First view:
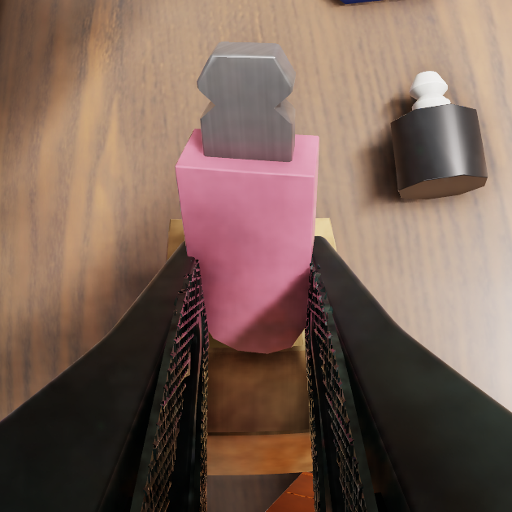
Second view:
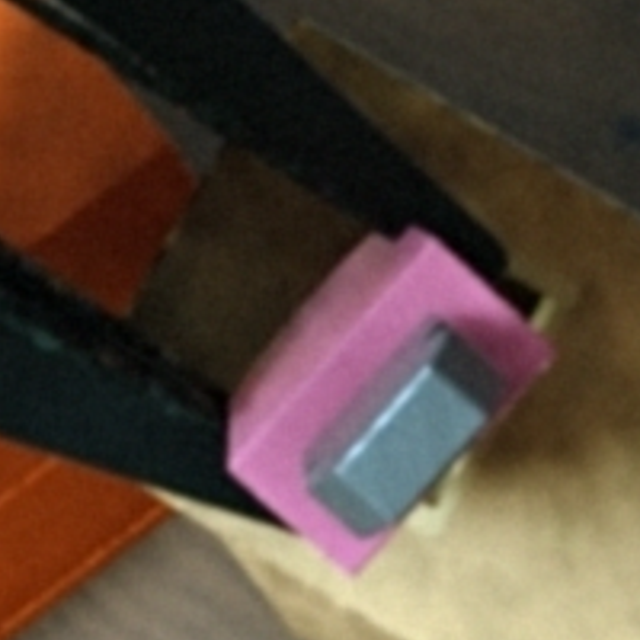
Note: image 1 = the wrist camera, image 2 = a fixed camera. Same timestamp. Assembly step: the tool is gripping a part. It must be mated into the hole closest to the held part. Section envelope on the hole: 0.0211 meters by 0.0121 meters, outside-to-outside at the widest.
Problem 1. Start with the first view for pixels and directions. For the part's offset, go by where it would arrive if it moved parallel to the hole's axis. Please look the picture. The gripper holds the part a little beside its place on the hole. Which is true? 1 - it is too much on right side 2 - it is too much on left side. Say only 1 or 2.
1
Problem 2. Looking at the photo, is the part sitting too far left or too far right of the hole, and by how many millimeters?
Too far right, 0.9 mm
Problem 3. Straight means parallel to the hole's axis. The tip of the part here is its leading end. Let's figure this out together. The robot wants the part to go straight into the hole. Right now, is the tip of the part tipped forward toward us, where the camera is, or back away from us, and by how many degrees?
Forward toward us, 6 degrees.
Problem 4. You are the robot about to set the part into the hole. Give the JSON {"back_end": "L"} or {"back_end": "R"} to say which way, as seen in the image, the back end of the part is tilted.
{"back_end": "L"}
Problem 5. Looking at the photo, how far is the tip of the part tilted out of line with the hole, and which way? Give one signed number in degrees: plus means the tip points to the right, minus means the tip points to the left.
4°
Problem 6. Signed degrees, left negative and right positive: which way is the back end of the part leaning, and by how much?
-4°
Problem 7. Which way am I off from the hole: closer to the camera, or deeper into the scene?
Closer to the camera.
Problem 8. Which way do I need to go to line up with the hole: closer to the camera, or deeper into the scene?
Deeper into the scene.
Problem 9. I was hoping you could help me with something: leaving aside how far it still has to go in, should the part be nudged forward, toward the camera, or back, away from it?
back
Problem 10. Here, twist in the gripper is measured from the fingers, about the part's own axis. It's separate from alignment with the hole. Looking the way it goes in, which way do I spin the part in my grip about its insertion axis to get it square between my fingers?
Counterclockwise
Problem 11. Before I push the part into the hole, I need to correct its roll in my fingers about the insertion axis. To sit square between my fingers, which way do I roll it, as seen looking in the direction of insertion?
Counterclockwise
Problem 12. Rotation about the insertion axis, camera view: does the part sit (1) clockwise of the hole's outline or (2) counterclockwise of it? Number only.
1
